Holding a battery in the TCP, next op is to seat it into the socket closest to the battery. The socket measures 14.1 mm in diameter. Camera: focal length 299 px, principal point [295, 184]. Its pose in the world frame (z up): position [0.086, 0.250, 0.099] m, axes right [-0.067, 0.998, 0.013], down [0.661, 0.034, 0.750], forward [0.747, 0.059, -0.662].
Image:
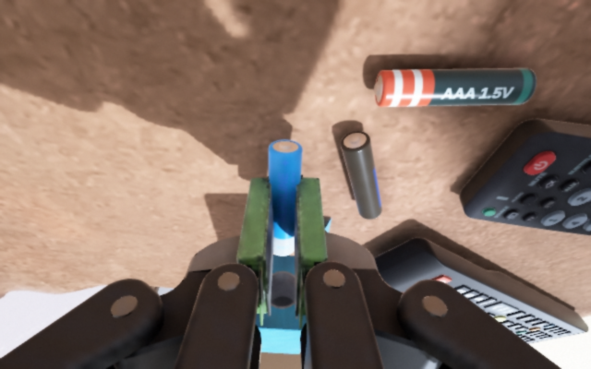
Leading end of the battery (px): [282, 246]
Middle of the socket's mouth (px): [282, 289]
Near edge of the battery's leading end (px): [282, 257]
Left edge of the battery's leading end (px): [268, 246]
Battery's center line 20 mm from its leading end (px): [283, 206]
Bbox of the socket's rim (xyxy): [264, 272, 299, 306]
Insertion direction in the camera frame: [-0.03, 0.66, 0.75]
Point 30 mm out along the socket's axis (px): [281, 253]
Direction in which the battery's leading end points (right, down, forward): [-0.05, 0.82, 0.57]
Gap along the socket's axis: 19 mm
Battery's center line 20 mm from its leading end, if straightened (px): [282, 216]
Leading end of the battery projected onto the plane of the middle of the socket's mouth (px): [282, 268]
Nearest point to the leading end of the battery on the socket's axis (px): [281, 268]

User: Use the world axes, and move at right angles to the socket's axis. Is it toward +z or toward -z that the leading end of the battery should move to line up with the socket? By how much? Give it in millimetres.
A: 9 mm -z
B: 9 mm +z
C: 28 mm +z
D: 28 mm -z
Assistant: B

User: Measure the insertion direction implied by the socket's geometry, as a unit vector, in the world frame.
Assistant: [1.00, 0.04, 0.00]

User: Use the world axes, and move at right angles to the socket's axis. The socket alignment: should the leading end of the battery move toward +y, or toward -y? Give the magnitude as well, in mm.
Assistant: 0 mm

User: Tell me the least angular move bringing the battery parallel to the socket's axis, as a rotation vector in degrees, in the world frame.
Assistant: [-1, 14, 1]

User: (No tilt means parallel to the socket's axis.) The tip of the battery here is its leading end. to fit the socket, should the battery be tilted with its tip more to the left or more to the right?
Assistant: right

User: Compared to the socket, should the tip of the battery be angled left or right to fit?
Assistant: Right.

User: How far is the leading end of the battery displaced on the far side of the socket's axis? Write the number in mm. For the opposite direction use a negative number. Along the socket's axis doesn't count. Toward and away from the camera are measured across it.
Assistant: 9

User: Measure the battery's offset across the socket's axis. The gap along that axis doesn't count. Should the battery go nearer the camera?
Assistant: Yes

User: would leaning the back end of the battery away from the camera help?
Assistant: no

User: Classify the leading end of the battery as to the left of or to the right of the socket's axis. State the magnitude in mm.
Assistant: 0 mm
